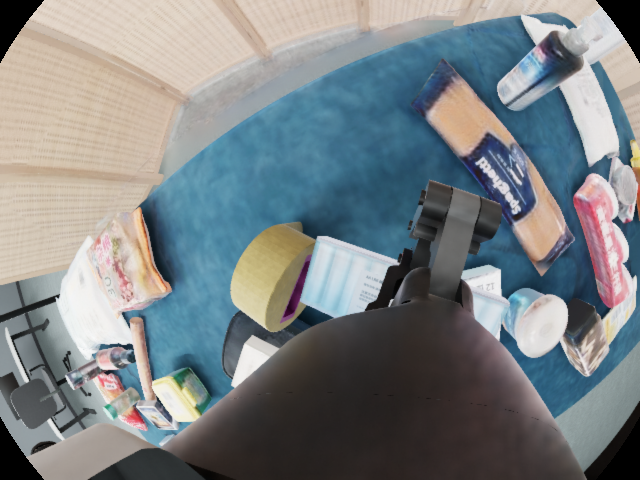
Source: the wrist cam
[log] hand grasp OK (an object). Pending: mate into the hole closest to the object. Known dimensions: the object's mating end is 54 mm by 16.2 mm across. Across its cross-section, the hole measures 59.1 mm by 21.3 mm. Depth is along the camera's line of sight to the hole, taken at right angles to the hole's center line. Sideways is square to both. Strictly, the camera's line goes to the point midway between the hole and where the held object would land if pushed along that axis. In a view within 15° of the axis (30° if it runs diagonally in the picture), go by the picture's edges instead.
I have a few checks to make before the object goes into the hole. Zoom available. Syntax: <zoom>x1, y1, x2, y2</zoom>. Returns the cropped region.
<zoom>240, 180, 440, 380</zoom>
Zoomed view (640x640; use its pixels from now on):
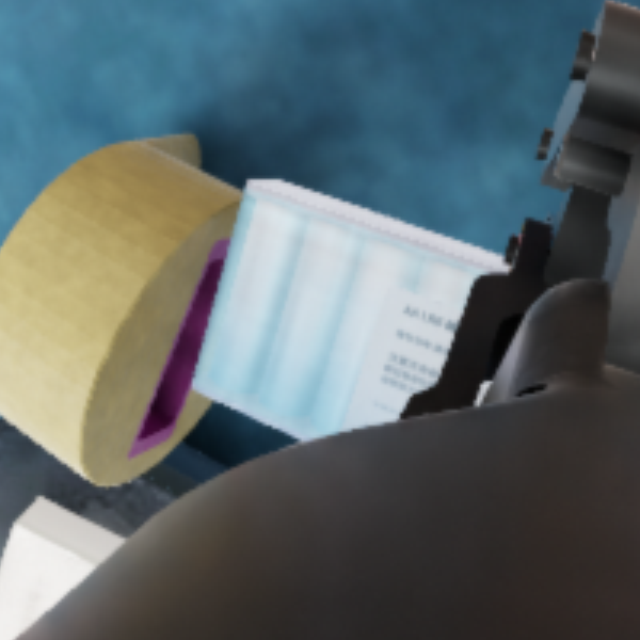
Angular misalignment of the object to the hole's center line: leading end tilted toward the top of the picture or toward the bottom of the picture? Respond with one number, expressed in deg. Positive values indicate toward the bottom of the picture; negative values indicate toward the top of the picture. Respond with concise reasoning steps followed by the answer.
Leading end at (229, 282)
50 mm back along its center line: (419, 359)
If it were straight, that would be at (411, 380)
The difference has a component of 21.4 px toward the top of the picture
At about 4.43 px/mm, that's 21.4 / 4.43 = 4.8 mm
Its back end leans asin(4.8 / 50) = 6° that way, so its leading end points toward the bottom of the picture
Final answer: +6
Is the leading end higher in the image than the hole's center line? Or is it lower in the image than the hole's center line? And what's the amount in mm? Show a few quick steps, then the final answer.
Leading end at (229, 282), hole at (189, 349)
Gap along the axis ≈ 12.6 mm
Pushed straight in, it lands at (188, 259)
Its miss has a component of 76.5 px toward the top of the picture
Scale that way ≈ 3.72 px/mm
Offset = 76.5 / 3.72 = 20.6 mm
Final answer: Higher, 20.6 mm
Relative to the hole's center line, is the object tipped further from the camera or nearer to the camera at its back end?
Nearer
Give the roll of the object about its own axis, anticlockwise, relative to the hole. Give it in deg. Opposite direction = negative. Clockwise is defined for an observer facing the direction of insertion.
+2
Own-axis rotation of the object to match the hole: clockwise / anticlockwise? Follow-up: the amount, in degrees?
Clockwise, 2°
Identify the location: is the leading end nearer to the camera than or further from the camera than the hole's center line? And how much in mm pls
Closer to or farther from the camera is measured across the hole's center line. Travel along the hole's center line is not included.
Unclear from this view: somewhere between 35.0 mm nearer and 23.0 mm nearer. A closer look or another angle would help.
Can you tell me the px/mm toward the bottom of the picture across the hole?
3.5
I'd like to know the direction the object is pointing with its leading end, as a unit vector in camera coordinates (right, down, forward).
[-0.85, -0.30, 0.42]
